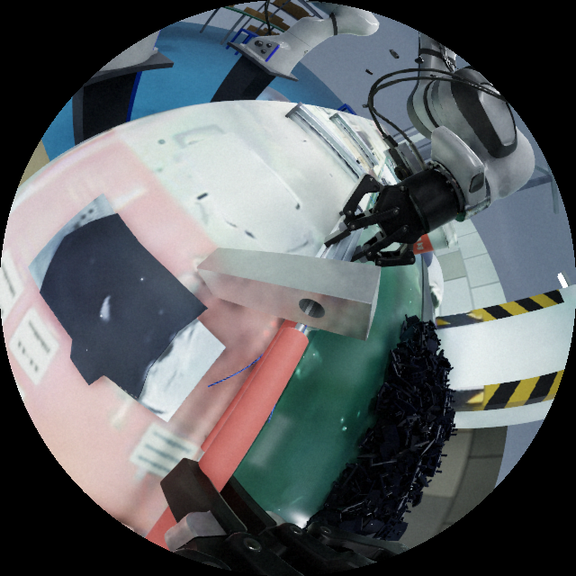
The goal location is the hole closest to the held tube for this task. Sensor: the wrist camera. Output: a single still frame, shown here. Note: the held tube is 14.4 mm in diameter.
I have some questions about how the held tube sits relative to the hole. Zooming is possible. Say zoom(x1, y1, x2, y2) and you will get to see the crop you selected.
zoom(210, 280, 350, 420)
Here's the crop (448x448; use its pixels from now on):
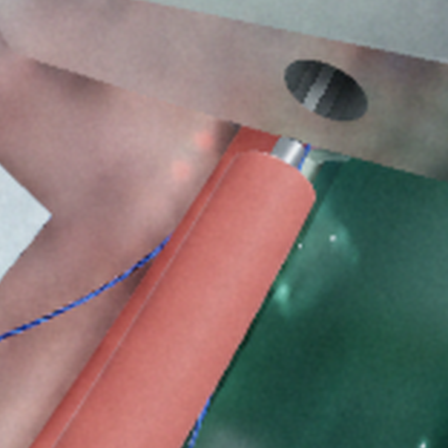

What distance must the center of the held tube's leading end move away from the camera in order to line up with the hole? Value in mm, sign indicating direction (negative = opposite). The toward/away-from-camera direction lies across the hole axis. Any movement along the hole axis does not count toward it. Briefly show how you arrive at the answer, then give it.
Leading end at (292, 144), hole at (325, 91)
Gap along the axis ≈ 10.0 mm
Pushed straight in, it lands at (317, 99)
Its miss has a component of 10.4 px further from the camera
Scale that way ≈ 3.23 px/mm
Offset = 10.4 / 3.23 = 3.2 mm
=> -3.2

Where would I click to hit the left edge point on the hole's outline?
(285, 69)

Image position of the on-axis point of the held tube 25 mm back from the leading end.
(219, 275)

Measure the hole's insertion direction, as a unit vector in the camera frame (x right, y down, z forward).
[0.47, -0.67, 0.57]

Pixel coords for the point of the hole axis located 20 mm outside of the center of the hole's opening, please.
(271, 188)

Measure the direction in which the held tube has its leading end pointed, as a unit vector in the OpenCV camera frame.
[0.45, -0.68, 0.58]
